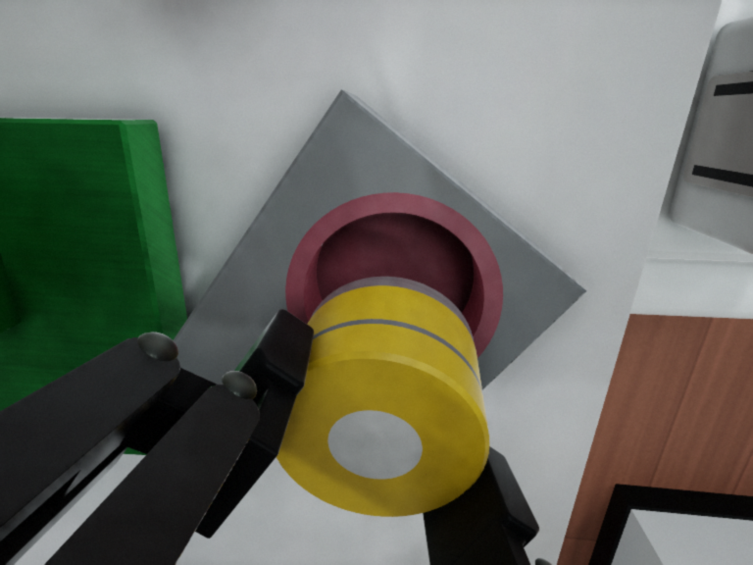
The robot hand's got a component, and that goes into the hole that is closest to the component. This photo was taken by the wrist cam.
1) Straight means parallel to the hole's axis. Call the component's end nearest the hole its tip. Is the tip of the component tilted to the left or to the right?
The tip is tilted to the right.
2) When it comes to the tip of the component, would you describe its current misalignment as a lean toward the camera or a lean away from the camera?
Toward
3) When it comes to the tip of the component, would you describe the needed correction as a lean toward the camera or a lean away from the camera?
Away
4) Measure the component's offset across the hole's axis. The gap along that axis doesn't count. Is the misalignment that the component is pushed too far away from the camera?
Yes
